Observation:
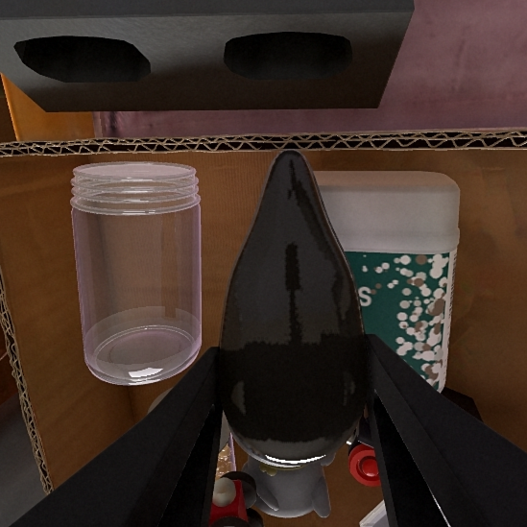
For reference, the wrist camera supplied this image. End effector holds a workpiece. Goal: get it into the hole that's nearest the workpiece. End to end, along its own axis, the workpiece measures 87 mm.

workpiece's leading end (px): (290, 149)
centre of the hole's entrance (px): (287, 57)
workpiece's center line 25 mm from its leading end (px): (291, 235)
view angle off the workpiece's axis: 76 deg
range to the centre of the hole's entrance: 13.7 cm
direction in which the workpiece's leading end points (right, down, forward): [-0.01, -1.00, 0.07]
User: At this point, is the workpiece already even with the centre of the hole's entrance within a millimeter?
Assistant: no
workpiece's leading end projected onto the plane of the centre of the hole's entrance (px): (290, 52)
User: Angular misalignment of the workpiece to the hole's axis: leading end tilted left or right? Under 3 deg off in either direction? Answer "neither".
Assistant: neither
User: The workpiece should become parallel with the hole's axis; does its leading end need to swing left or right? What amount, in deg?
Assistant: 1 deg right
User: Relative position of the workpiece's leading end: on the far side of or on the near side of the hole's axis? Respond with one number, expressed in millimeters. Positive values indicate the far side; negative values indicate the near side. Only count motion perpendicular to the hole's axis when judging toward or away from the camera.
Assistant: -2.3
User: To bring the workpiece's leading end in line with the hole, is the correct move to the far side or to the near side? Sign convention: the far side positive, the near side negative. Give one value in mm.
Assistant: 2.3
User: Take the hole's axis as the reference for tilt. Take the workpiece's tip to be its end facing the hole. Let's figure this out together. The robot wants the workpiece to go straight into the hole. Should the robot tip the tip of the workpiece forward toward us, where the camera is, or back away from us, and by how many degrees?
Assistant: Back away from us, 12 degrees.
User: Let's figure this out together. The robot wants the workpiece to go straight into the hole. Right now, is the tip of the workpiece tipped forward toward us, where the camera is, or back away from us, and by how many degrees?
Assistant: Forward toward us, 12 degrees.
